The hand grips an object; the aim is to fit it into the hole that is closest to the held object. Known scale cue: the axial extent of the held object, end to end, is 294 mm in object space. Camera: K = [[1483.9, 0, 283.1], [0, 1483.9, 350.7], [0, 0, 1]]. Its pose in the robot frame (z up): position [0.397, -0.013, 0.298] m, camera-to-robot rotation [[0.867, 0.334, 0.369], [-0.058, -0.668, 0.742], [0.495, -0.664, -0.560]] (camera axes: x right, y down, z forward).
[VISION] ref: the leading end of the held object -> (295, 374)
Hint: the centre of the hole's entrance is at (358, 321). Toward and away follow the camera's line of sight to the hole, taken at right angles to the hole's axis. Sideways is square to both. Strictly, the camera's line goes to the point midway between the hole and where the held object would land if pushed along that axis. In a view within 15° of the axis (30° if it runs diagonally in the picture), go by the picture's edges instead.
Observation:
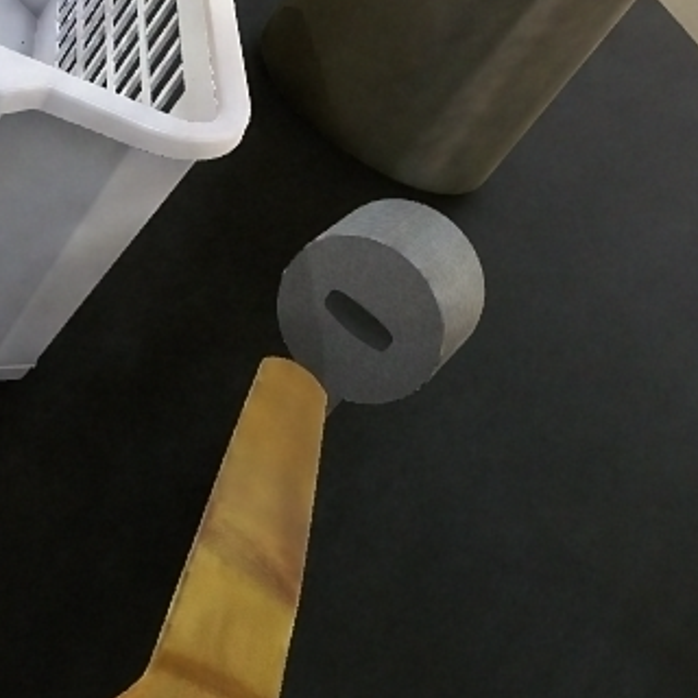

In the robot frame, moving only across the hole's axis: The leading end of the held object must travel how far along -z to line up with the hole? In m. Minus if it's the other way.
-0.0046
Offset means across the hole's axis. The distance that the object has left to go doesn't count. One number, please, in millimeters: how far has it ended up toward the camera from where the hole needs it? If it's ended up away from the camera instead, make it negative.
-4.8 mm
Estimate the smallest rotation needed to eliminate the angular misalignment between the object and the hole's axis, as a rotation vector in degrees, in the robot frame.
[14, -9, -13]
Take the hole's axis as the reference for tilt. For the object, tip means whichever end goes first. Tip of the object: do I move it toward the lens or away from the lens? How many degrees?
Toward the lens, 19°
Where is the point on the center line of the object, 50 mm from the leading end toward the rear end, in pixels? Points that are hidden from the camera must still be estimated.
(274, 441)
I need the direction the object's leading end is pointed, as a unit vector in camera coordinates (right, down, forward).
[0.10, -0.30, 0.95]
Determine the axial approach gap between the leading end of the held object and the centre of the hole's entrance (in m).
0.0342 m
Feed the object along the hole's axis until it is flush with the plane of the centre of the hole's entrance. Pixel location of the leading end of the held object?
(346, 329)
